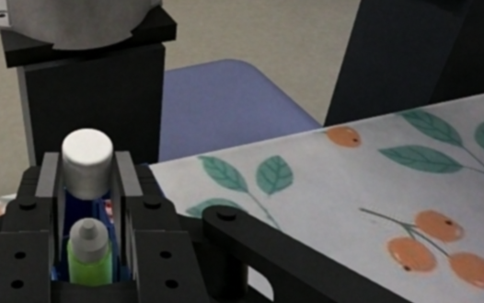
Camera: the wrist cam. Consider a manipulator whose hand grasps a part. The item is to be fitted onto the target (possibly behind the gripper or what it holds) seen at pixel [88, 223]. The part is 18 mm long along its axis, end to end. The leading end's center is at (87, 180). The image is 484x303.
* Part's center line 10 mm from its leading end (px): (87, 161)
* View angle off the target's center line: 38 degrees
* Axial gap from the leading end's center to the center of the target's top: 19.5 mm
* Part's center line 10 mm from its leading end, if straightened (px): (86, 161)
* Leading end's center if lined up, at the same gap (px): (86, 188)
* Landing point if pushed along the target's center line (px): (89, 215)
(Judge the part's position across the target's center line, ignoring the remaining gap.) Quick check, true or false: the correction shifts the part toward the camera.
True
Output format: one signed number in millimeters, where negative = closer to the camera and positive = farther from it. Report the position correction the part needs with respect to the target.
-3.6
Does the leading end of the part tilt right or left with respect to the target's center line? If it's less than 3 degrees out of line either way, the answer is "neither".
neither
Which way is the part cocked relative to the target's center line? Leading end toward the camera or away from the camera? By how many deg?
1 degree away
